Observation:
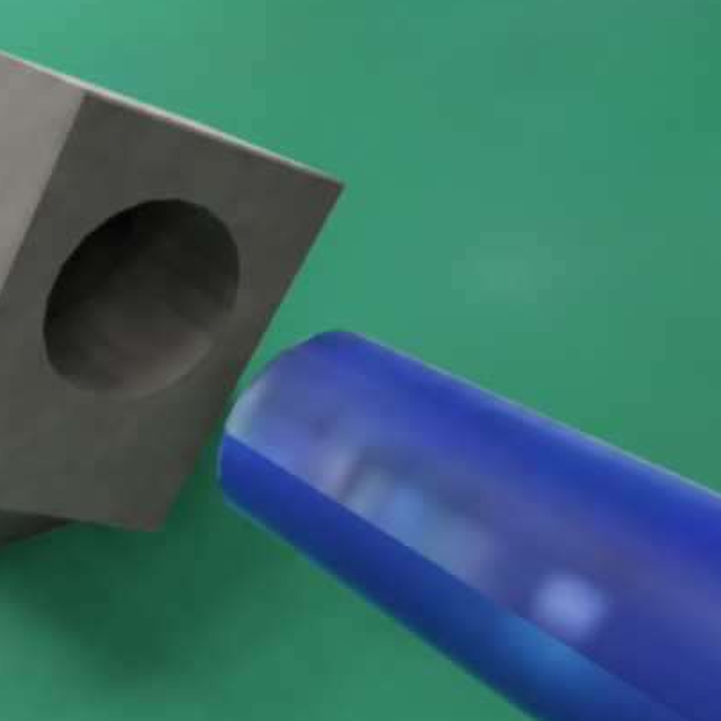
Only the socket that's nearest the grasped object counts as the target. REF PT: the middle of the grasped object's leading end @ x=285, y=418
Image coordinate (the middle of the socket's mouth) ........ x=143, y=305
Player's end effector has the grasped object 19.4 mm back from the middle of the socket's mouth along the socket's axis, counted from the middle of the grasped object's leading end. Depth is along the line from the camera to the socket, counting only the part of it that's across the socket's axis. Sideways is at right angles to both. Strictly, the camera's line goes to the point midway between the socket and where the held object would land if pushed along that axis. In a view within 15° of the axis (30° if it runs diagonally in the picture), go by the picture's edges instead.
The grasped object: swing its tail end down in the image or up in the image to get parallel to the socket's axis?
Down
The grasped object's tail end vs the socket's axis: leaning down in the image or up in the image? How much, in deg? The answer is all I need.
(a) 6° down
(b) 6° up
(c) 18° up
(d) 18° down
b
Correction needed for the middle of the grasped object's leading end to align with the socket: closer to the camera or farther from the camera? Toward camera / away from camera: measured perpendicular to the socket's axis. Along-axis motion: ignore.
Closer
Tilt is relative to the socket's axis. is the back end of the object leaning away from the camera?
yes
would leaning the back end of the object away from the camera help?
no
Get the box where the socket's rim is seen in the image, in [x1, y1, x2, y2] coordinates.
[43, 198, 238, 402]
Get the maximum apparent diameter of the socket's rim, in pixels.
225
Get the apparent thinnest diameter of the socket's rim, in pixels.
167
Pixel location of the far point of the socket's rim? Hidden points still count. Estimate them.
x=208, y=352
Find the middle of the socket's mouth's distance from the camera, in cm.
10.1 cm
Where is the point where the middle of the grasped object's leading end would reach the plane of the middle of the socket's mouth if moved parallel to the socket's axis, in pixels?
x=151, y=319
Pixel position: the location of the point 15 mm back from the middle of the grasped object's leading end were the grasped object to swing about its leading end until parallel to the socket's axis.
x=434, y=526
